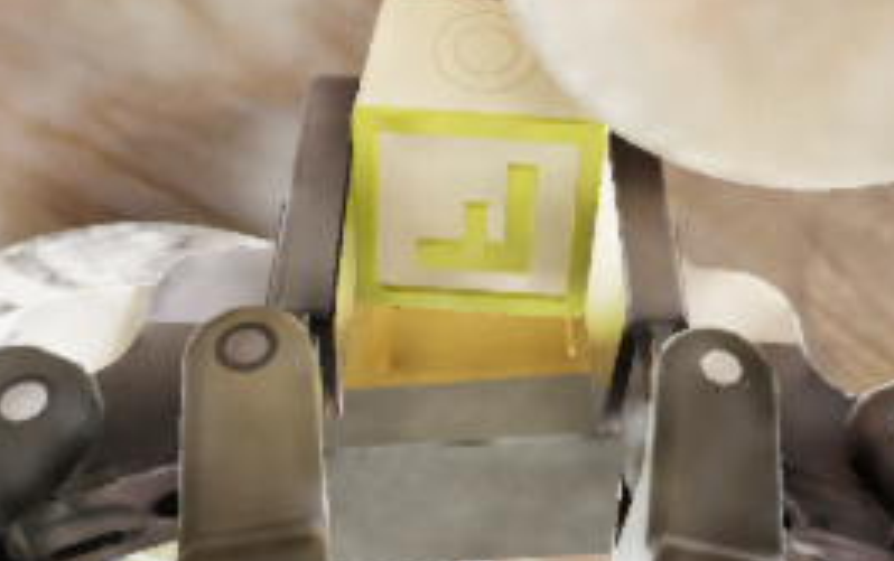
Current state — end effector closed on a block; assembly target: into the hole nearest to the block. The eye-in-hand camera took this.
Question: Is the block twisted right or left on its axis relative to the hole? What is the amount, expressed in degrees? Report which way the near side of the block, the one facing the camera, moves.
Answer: 2.1 deg left
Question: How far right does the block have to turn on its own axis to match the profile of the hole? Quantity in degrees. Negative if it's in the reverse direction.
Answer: +2.1
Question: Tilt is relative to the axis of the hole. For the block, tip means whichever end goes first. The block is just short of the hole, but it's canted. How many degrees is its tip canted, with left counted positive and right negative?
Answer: +8.3°
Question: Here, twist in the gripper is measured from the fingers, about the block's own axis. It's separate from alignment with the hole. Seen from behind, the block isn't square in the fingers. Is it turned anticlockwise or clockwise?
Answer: clockwise
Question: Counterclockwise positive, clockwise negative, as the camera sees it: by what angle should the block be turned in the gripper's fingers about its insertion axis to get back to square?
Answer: 3.5°
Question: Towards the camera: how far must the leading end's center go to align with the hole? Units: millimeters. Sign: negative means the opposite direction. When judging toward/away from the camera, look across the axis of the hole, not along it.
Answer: -11
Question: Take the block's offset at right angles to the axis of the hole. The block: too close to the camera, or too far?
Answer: Too close
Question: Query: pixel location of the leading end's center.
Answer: (476, 234)
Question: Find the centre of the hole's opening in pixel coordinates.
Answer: (470, 288)
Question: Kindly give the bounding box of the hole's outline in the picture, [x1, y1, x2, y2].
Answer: [364, 217, 573, 370]
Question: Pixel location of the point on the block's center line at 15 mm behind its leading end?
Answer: (482, 144)
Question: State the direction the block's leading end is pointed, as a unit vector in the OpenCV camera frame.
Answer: [-0.07, 0.85, 0.52]
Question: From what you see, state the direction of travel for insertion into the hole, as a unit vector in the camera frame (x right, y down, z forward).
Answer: [0.07, 0.85, 0.53]
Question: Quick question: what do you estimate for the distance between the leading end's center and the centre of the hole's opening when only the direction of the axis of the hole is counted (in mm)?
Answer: 19
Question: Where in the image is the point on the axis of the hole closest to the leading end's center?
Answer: (458, 188)
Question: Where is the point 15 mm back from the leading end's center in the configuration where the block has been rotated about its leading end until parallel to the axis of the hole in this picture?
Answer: (465, 144)
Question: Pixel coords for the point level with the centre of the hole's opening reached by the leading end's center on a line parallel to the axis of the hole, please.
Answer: (487, 338)
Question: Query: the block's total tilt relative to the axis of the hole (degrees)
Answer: 8.3
